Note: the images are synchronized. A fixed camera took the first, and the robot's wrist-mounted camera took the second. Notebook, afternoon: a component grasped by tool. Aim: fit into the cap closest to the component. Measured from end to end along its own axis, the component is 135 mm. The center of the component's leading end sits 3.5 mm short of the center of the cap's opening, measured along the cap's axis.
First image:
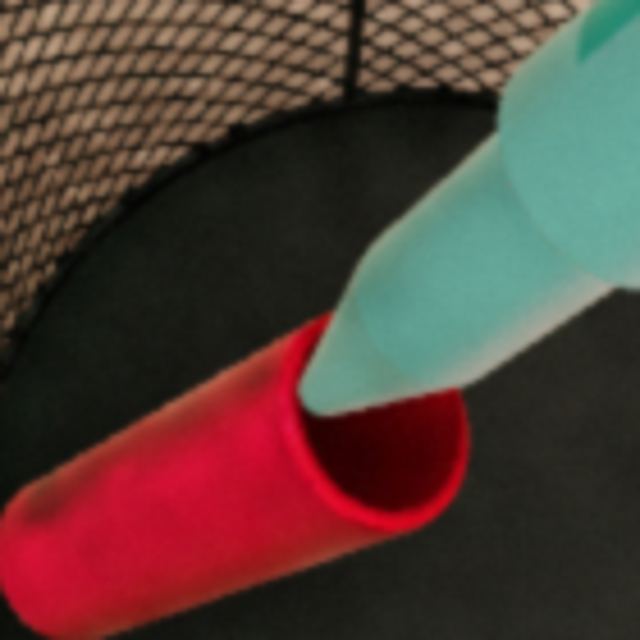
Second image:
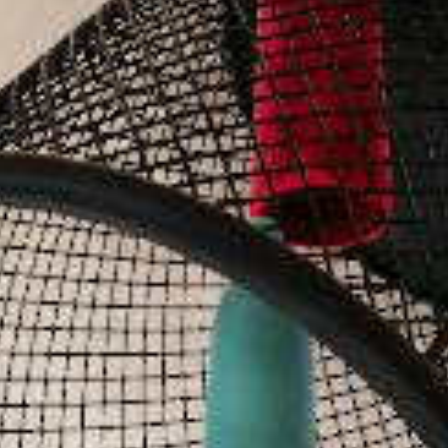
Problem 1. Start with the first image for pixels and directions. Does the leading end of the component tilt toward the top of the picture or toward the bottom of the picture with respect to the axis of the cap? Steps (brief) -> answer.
Leading end at [316, 396]
30 mm back along its center line: [560, 206]
If it were straight, that would be at [602, 259]
The difference has a component of 65.7 px toward the top of the picture
At about 16.65 px/mm, that's 65.7 / 16.65 = 3.9 mm
Its back end leans asin(3.9 / 30) = 7° that way, so its leading end points toward the bottom of the picture
So: Down

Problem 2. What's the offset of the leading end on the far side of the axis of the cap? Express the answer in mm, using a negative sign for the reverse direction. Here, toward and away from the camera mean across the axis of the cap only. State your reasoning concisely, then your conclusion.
The first image: leading end at [316, 396], cap at [380, 416]
The second image: leading end at [263, 222], cap at [321, 217]
Let g be the gap along the axis, d the offset away from the first image's camera, and s the offset downward in the first image
s ≈ -3.1 mm
In the first image it looks -3.4 mm out along the axis: 0.65 g + 0.76 d + 0.01 s = -3.4
In the second image it looks -6.4 mm across the axis (right is positive): 0.97 d - 0.25 s = -6.4
Solving: g = 3.5 mm, d = -7.4 mm
So: -7.4

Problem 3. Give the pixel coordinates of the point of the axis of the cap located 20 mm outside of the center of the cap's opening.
[560, 333]

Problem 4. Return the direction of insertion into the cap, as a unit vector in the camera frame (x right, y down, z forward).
[-0.63, 0.35, 0.70]

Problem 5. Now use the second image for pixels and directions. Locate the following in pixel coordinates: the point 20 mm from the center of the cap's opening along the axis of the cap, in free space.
[322, 369]

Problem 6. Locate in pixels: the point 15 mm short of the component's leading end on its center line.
[262, 329]

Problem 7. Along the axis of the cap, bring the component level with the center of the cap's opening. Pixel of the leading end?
[263, 196]

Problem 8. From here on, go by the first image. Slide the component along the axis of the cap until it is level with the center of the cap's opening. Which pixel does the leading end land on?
[287, 411]
